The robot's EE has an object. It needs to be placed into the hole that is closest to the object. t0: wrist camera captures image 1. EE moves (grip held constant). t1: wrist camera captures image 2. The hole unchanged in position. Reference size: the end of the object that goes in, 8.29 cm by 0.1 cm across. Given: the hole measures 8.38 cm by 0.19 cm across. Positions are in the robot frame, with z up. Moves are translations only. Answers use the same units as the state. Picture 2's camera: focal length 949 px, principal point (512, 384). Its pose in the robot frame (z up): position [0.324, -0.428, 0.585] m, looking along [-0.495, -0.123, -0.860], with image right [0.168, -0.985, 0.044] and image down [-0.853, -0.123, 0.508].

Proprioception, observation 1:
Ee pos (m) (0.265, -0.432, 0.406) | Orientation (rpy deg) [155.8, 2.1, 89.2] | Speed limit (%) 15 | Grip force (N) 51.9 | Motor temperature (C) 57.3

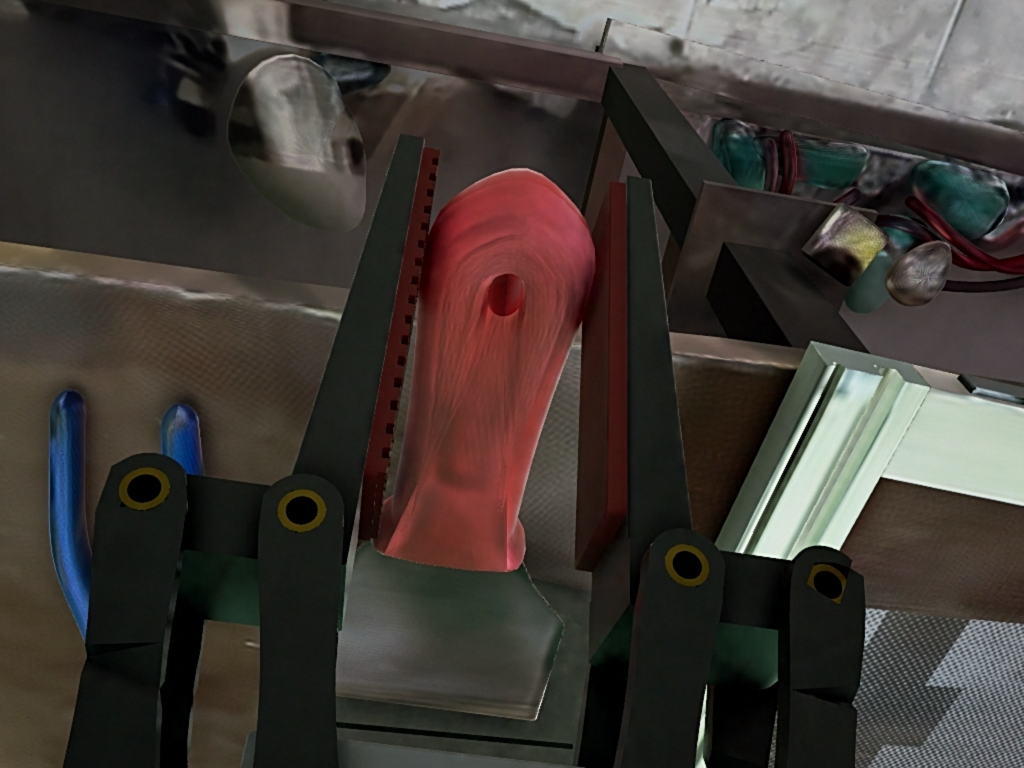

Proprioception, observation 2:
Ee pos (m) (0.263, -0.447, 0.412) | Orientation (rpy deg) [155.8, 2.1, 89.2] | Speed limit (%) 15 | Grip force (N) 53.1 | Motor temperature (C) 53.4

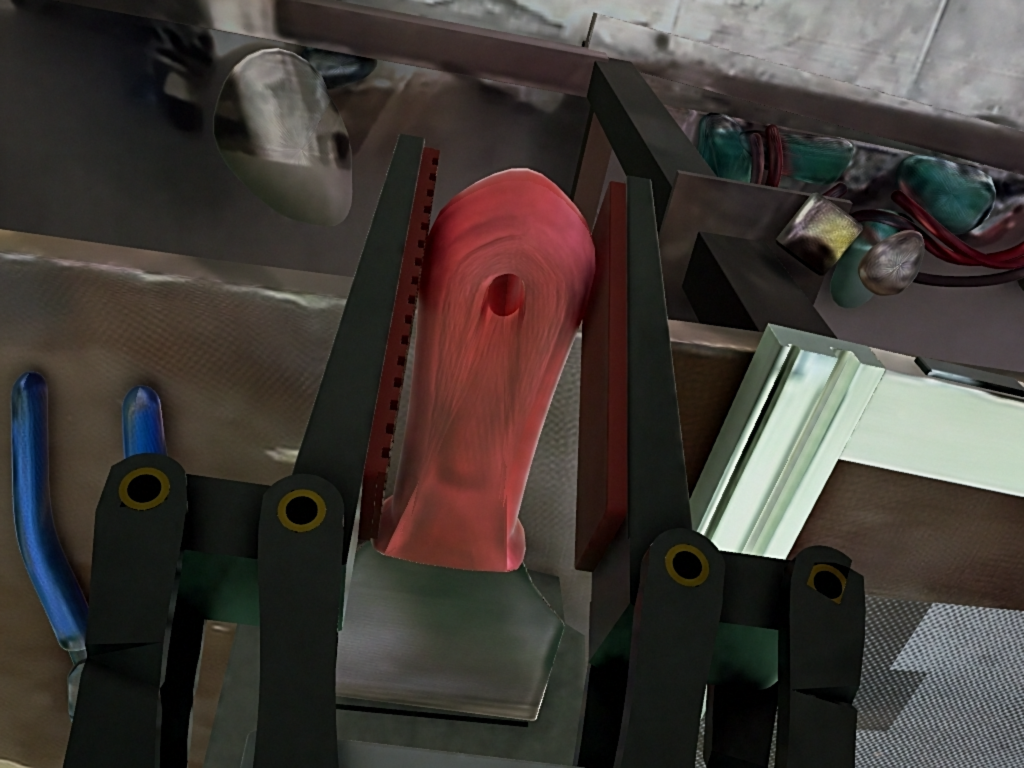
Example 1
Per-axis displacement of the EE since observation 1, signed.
(-0.002, -0.015, 0.006)

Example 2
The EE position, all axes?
(0.263, -0.447, 0.412)

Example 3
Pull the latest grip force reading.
53.1 N

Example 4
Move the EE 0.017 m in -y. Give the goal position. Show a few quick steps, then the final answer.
Now at (0.263, -0.447, 0.412)
Move by (0.000, -0.017, 0.000)
x: 0.263 + 0.000 = 0.263
y: -0.447 - 0.017 = -0.464
z: 0.412 + 0.000 = 0.412
Final answer: (0.263, -0.464, 0.412)
